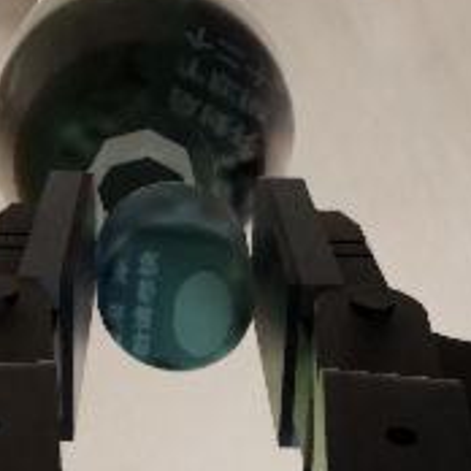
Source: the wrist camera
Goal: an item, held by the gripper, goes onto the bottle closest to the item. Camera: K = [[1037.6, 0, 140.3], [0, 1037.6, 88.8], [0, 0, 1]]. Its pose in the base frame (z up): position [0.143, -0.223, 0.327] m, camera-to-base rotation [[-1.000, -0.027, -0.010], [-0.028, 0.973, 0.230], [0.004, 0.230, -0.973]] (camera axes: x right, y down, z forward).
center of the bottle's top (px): [141, 204]
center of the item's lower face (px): [173, 253]
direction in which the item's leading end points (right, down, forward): [0.00, -0.30, 0.95]
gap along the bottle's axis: 14 mm
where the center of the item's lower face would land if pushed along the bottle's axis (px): [170, 221]
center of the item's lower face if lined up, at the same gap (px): [141, 235]
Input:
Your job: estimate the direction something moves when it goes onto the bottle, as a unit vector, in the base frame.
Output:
[0.00, 0.00, -1.00]
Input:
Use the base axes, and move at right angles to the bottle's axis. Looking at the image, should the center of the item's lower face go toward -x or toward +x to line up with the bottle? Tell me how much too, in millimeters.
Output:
5 mm +x
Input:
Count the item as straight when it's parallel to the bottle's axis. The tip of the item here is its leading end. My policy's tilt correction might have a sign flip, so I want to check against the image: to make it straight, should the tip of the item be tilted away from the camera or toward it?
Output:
The tip should be tilted away from the camera.
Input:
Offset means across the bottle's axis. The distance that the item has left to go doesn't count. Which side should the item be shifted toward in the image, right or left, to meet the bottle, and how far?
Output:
Left, 5 mm
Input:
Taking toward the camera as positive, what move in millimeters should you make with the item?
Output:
3 mm
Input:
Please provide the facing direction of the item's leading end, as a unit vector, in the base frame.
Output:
[0.00, -0.07, -1.00]
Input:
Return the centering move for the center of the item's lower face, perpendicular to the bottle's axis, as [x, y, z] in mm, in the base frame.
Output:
[4.9, -2.9, 0.0]
